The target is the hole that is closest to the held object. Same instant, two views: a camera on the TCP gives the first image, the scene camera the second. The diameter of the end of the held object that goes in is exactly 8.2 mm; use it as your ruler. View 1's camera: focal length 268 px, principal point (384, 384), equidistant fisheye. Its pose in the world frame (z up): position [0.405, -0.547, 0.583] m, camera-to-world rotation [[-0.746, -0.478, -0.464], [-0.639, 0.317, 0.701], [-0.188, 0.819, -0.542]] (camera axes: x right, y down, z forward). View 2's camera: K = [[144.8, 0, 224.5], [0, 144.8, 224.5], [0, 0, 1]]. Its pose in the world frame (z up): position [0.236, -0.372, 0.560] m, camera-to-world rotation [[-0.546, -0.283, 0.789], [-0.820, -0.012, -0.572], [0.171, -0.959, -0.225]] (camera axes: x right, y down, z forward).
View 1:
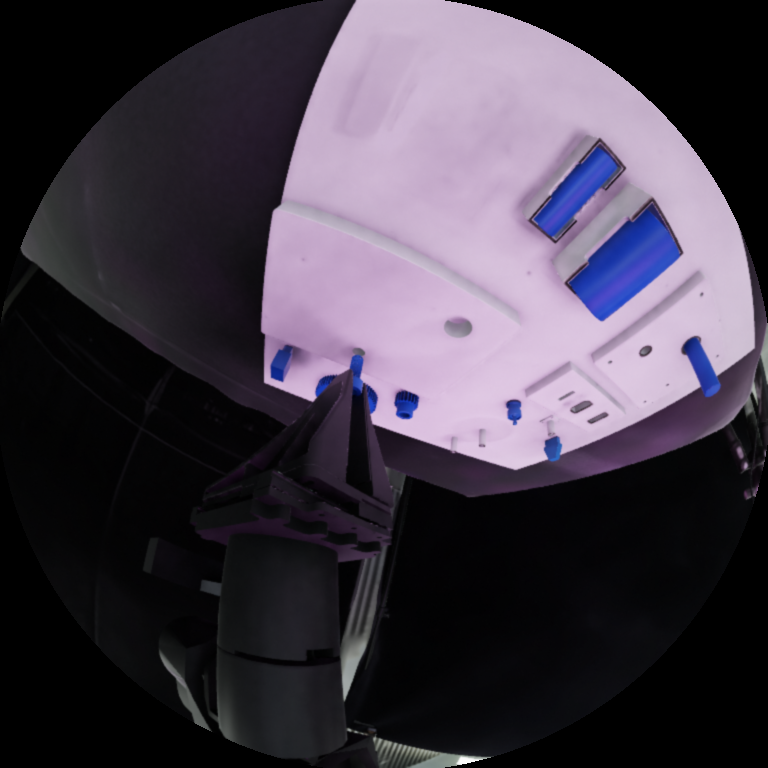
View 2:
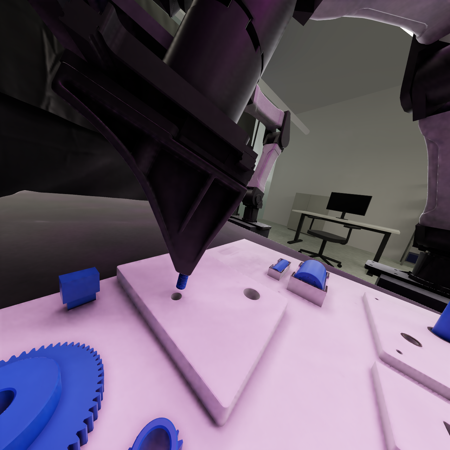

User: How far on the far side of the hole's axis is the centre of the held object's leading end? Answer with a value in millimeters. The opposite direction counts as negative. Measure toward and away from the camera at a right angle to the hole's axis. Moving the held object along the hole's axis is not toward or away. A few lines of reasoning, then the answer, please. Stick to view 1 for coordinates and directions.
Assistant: View 1: leading end at (357, 359), hole at (358, 352)
View 2: leading end at (180, 286), hole at (176, 296)
Let g be the gap along the axis, d the offset away from view 1's camera, and s the offset to the right in view 1
s ≈ 0.9 mm
In view 1 it looks 4.5 mm out along the axis: 0.79 g + 0.61 d = 4.5
In view 2 it looks 7.2 mm out along the axis: 0.76 g - 0.46 d - 0.46 s = 7.2
Solving: g = 8.1 mm, d = -3.1 mm
Answer: -3.1

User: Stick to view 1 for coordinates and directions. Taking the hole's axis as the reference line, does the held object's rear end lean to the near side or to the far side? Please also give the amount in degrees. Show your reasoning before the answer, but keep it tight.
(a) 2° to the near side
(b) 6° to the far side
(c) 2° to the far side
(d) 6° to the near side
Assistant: Leading end at (357, 359)
20 mm back along its center line: (353, 381)
If it were straight, that would be at (350, 382)
The difference has a component of 1.6 px to the near side
At about 0.81 px/mm, that's 1.6 / 0.81 = 2.0 mm
Its rear end leans asin(2.0 / 20) = 6° that way, so its leading end points to the far side
Answer: d

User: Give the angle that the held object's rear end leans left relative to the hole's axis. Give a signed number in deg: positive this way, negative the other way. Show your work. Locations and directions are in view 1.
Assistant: Leading end at (357, 359)
20 mm back along its center line: (353, 381)
If it were straight, that would be at (350, 382)
The difference has a component of 2.8 px right
At about 1.56 px/mm, that's 2.8 / 1.56 = 1.8 mm
Its rear end leans asin(1.8 / 20) = 5° that way, so its leading end points left
Answer: -5

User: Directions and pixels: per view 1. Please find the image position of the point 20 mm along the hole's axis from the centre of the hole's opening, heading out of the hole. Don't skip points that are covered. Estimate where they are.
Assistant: (351, 374)

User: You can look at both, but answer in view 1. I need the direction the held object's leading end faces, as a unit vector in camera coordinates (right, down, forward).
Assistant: [0.08, -0.79, 0.61]

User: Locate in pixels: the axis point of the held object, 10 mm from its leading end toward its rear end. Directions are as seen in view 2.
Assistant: (183, 276)

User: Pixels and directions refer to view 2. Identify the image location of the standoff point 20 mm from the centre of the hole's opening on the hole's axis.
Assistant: (178, 275)

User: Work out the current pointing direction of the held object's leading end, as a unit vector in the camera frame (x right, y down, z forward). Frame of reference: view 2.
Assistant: [-0.30, 0.94, 0.18]

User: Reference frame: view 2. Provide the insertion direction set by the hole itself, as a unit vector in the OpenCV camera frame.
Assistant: [-0.17, 0.96, 0.23]

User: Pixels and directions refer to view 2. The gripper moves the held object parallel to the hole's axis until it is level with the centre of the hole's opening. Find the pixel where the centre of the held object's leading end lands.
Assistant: (179, 294)

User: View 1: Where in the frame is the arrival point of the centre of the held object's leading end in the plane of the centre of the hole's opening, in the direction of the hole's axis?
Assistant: (360, 350)
